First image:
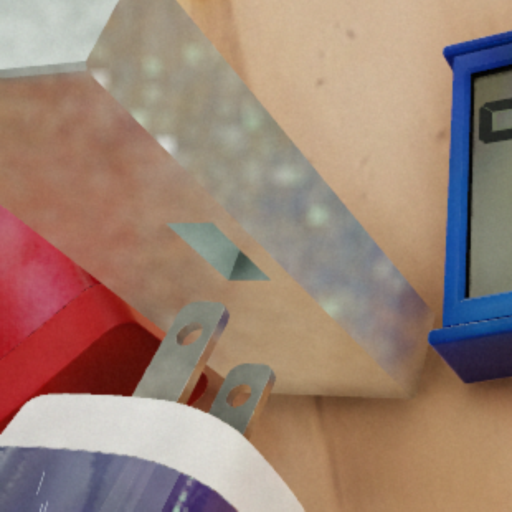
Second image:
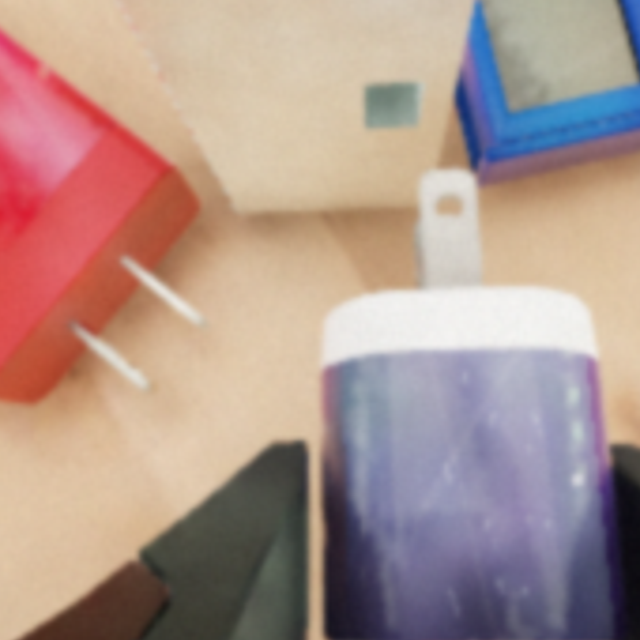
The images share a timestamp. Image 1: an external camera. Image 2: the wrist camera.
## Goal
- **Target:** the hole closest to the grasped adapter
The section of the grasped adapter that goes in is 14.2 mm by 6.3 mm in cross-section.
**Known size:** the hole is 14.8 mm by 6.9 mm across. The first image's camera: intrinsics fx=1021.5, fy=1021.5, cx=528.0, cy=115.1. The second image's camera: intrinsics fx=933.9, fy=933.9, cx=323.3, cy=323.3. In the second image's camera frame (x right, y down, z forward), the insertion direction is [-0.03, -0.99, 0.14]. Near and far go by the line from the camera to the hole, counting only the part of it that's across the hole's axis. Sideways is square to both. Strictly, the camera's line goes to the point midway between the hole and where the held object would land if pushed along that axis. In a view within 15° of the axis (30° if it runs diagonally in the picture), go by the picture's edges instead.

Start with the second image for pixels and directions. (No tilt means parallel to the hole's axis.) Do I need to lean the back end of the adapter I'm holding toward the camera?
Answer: No.
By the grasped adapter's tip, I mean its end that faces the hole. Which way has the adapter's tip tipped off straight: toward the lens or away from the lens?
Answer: Away from the lens, by 9.9°.
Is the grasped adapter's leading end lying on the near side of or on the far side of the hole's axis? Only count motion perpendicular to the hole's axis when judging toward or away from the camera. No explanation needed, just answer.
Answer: Far side
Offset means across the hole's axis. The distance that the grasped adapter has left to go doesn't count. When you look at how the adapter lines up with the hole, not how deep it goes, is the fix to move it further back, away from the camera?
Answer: No
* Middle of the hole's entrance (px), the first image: (220, 252)
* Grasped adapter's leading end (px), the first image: (234, 336)
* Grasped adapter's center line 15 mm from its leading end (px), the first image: (177, 448)
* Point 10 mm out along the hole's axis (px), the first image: (192, 324)
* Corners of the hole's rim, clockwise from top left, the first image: (165, 223), (211, 222), (271, 280), (228, 280)
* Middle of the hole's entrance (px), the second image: (392, 106)
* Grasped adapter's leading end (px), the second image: (442, 195)
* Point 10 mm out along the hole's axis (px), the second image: (395, 187)
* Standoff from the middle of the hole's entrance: 10.9 mm
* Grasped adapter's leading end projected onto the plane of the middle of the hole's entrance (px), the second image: (438, 108)
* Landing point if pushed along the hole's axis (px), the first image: (262, 257)
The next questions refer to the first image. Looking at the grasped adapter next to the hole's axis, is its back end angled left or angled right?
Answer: Left
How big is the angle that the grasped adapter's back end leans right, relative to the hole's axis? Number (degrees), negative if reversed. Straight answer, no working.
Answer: -6.5
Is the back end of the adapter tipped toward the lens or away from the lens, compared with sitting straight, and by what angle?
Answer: Toward the lens, 7.5°
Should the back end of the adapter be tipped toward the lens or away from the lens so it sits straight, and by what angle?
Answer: Away from the lens, 7.5°
